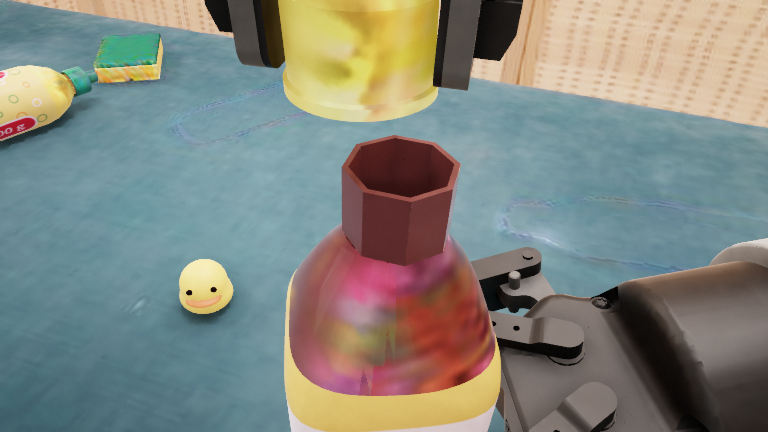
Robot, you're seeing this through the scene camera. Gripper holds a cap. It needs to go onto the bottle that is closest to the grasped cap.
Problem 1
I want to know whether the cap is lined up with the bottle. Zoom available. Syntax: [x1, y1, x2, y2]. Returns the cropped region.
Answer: [220, 0, 580, 360]
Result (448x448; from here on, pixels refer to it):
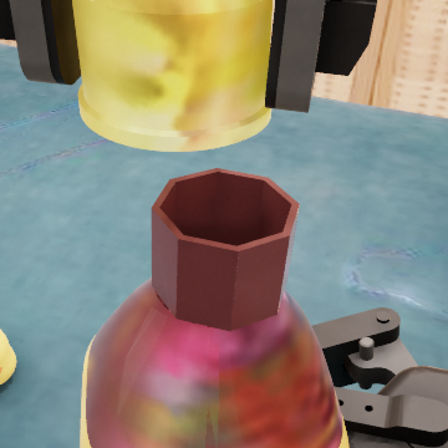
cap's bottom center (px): (176, 109)
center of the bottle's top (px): (226, 205)
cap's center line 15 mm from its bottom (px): (175, 21)
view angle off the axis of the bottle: 57°
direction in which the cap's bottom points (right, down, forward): [-0.02, 0.78, 0.63]
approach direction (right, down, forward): [-0.04, 0.78, 0.62]
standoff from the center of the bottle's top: 16.5 mm
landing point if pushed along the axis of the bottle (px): (174, 190)
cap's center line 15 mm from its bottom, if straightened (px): (177, 21)
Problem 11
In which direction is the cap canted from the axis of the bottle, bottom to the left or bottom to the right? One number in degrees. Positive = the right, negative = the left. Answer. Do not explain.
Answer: 1
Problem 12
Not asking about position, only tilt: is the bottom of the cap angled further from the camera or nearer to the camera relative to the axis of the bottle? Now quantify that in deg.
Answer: further, 1°
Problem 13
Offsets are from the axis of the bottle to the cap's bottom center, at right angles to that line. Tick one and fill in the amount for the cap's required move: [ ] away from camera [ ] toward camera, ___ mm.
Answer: Toward camera, 4.5 mm
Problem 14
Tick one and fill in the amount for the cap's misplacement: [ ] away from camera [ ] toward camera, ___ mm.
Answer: Away from camera, 4.5 mm
